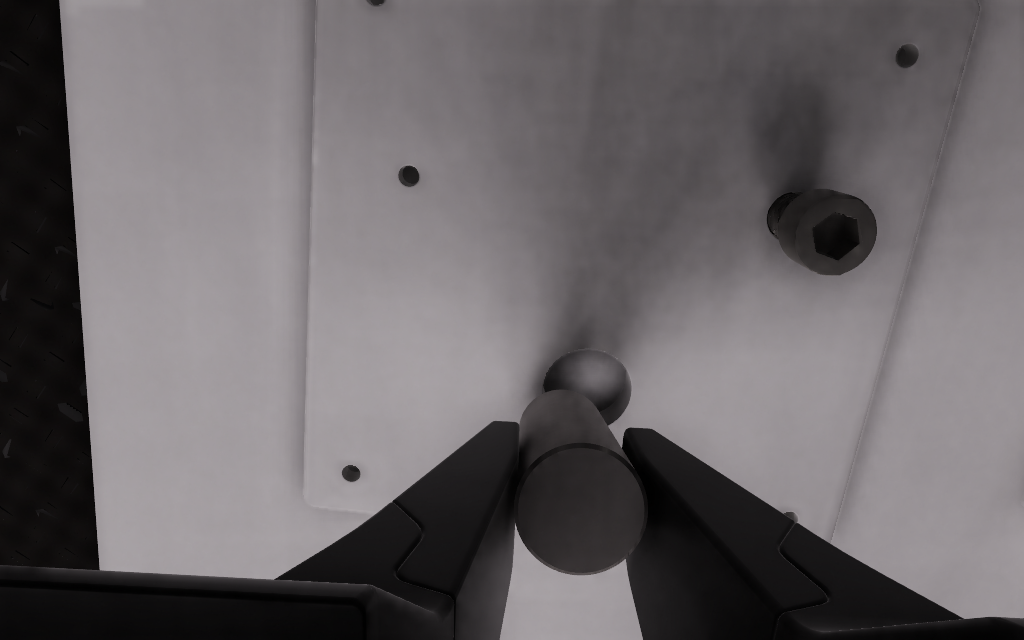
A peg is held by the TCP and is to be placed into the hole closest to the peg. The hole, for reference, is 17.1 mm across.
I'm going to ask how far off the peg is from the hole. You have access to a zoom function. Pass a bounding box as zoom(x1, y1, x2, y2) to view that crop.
zoom(250, 150, 740, 640)
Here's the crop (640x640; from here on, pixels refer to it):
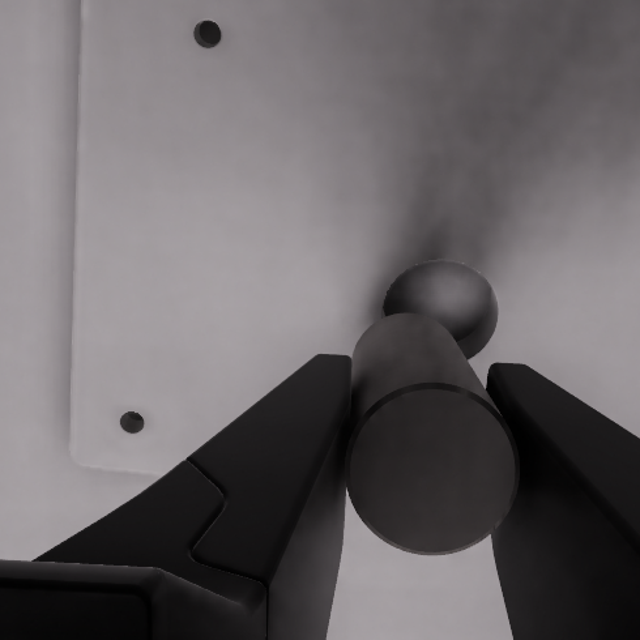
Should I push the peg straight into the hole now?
No. Tilt the peg's back end 2.2° left and 14.8° to the far side, pivoting on its leading end. Move the peg 6 mm right and 5 mm to the near side. Then guide it straight in.
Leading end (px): (406, 367)
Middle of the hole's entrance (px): (440, 314)
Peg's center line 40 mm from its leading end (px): (425, 443)
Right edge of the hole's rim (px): (497, 305)
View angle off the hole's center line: 23.2°
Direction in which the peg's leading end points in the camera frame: [0.02, -0.03, 1.00]
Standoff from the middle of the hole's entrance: 7 mm
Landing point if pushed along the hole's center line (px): (404, 348)
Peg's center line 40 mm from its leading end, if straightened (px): (426, 539)
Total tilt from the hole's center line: 15.0°
